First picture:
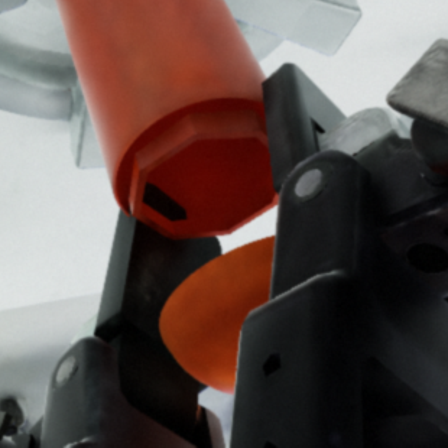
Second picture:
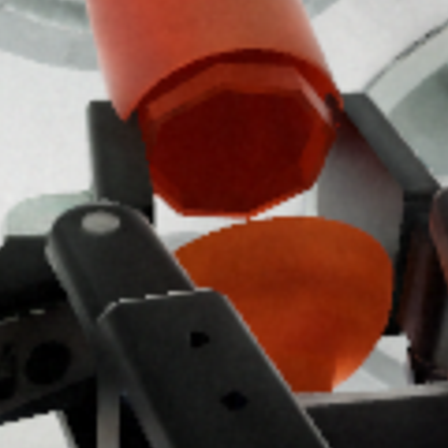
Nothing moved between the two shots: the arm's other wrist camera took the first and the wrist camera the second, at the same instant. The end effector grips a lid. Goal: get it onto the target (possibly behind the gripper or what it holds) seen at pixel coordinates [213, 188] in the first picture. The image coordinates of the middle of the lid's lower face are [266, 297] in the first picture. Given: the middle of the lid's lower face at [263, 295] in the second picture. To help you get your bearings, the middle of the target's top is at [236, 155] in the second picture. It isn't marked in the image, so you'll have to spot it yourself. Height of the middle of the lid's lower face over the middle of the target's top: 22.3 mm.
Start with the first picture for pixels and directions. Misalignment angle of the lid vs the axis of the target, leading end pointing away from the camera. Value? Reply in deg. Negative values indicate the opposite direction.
-1
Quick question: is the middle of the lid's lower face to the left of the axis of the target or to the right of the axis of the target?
right
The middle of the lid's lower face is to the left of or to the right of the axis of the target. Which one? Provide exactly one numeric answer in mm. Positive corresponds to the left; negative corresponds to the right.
-2.7
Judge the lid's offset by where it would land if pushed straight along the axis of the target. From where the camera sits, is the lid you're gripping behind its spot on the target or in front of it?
Behind
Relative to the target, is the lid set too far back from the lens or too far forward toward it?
Too far back from the lens, 2.8 mm.
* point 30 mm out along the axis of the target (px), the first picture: [261, 336]
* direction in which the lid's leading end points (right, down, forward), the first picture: [-0.28, -0.74, 0.61]
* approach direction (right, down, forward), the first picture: [-0.27, -0.73, 0.63]
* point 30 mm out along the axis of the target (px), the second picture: [270, 327]
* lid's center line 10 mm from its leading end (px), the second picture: [273, 359]
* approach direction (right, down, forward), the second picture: [0.00, -0.72, 0.70]
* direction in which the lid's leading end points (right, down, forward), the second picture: [0.01, -0.73, 0.68]
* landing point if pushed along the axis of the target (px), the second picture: [240, 173]
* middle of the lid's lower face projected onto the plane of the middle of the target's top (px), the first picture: [231, 192]
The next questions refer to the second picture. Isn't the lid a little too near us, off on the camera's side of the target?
No
